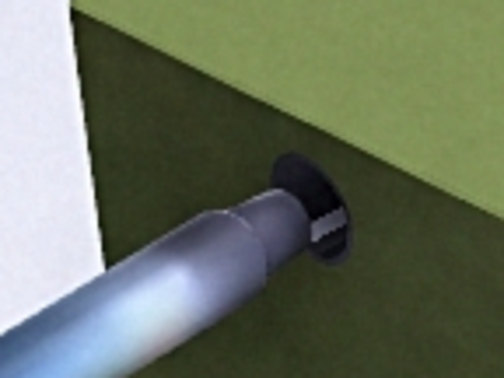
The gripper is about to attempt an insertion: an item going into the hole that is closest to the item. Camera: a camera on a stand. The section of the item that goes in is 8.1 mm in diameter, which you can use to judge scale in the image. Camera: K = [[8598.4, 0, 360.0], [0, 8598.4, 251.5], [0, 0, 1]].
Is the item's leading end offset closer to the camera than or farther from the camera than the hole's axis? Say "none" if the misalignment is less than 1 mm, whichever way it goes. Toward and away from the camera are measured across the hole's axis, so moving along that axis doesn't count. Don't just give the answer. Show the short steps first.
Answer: Leading end at [286, 220], hole at [311, 209]
Gap along the axis ≈ 2.3 mm
Pushed straight in, it lands at [307, 209]
Its miss has a component of 3.6 px farther from the camera
Scale that way ≈ 6.53 px/mm
Offset = 3.6 / 6.53 = 0.6 mm
Answer: none
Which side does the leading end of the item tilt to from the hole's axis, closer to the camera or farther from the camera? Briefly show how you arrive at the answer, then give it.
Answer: Leading end at [286, 220]
20 mm back along its center line: [117, 323]
If it were straight, that would be at [98, 324]
The difference has a component of 15.3 px closer to the camera
At about 6.36 px/mm, that's 15.3 / 6.36 = 2.4 mm
Its tail end leans asin(2.4 / 20) = 7° that way, so its leading end points farther from the camera
Answer: Farther
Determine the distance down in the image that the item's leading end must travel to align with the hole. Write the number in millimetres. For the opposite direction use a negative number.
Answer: 0.2
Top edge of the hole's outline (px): [285, 161]
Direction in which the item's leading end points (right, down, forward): [0.66, -0.41, 0.63]
